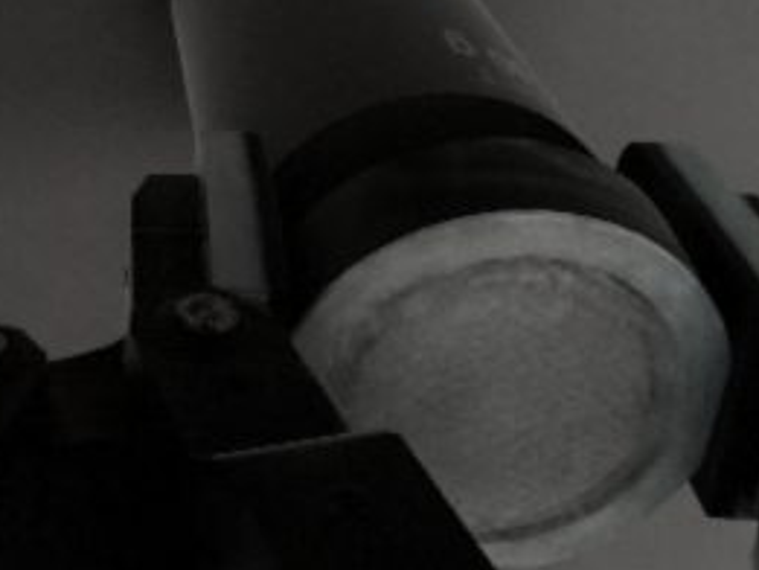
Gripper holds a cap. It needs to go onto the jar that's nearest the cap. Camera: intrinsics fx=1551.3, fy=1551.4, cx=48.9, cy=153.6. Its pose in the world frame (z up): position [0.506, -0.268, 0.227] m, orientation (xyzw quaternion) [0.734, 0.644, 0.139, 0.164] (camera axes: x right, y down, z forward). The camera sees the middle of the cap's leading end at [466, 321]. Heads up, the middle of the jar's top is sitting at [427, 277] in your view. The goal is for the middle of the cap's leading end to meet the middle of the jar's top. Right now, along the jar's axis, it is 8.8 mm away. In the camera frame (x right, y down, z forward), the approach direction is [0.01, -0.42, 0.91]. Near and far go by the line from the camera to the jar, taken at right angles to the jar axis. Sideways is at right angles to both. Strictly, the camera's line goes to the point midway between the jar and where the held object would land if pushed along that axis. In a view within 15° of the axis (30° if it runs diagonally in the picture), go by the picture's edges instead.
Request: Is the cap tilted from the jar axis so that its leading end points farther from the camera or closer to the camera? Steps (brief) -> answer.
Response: If it were straight, the cap would be seen about 34° from end-on
It's seen about 39° from end-on
Its tail end leans 39 - 34 = 5° farther from the camera, so its leading end points closer to the camera
Answer: closer
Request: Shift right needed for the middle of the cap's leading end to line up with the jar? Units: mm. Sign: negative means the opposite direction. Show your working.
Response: Leading end at [466, 321], jar at [427, 277]
Gap along the axis ≈ 8.8 mm
Pushed straight on, it lands at [446, 276]
Its miss has a component of 17.9 px right
Scale that way ≈ 10.14 px/mm
Offset = 17.9 / 10.14 = 1.8 mm
Answer: -1.8
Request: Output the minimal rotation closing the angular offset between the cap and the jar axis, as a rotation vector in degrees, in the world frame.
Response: [-1, -5, 0]
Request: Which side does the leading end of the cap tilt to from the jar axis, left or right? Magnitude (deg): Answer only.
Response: right, 3°
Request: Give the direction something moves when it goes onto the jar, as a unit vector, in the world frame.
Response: [0.00, 0.00, -1.00]
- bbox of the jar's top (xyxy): [227, 93, 628, 443]
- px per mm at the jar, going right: 10.1
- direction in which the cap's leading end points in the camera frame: [0.02, -0.50, 0.86]
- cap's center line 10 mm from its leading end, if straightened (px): [493, 379]
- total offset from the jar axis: 1.9 mm
